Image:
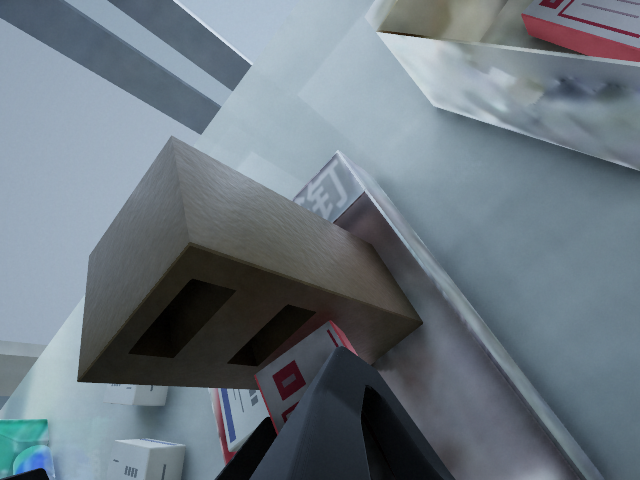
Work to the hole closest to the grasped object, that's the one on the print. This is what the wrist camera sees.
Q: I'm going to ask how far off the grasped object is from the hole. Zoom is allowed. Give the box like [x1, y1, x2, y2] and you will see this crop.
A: [160, 240, 390, 470]
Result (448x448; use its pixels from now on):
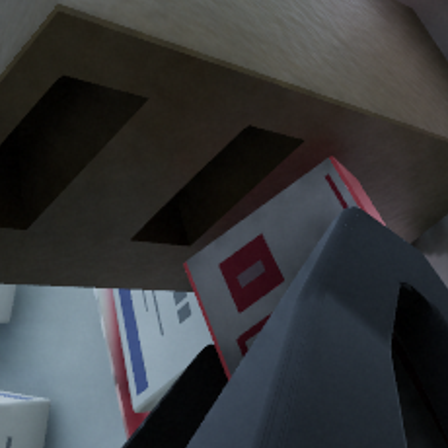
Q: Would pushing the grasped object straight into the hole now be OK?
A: Not yet. Tilt the grasped object's rear end 6° to the left, pivoting on its leading end. Turn it 20° anticlockwise, as seen from its rear end. Move the grasped object 7.2 mm to the left and 7.9 mm nearer to the camera. Then push it straight in.
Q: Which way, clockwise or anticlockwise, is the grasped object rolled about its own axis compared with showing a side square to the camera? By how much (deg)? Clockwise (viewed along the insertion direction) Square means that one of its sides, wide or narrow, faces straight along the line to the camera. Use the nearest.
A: 15° anticlockwise
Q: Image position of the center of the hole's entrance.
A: (216, 190)
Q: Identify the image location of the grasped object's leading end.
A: (272, 218)
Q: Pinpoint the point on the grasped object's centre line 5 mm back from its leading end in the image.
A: (285, 243)
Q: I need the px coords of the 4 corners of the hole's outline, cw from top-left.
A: (128, 240), (247, 124), (305, 140), (190, 246)
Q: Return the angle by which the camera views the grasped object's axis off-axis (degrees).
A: 64
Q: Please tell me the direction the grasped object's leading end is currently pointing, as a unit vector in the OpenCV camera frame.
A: [-0.45, -0.63, 0.63]
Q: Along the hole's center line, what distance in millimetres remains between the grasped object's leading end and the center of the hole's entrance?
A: 4.2 mm
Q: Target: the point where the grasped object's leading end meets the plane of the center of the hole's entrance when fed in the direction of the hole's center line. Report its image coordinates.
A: (264, 197)
